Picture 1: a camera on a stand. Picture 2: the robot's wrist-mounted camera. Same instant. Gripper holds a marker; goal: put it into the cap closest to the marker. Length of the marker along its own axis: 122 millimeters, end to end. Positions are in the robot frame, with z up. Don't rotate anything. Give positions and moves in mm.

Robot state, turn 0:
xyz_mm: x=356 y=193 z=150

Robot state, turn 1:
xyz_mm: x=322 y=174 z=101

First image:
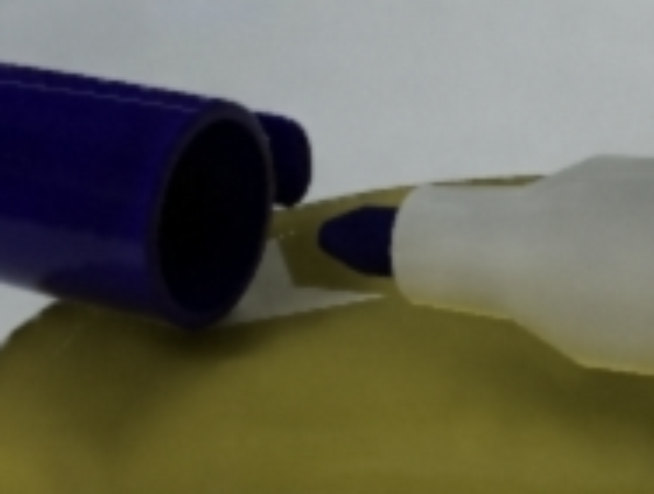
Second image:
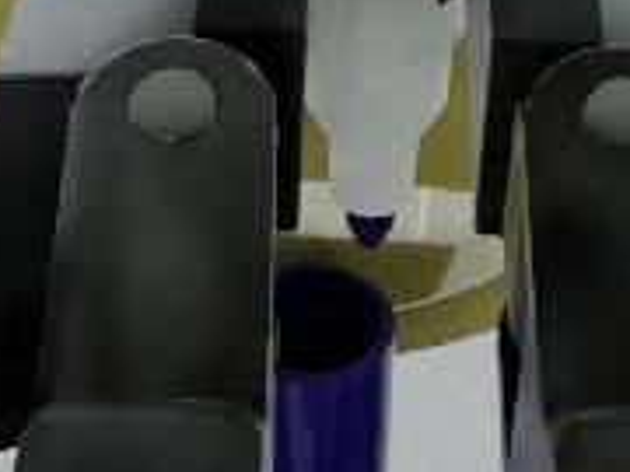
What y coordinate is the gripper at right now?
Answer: 174
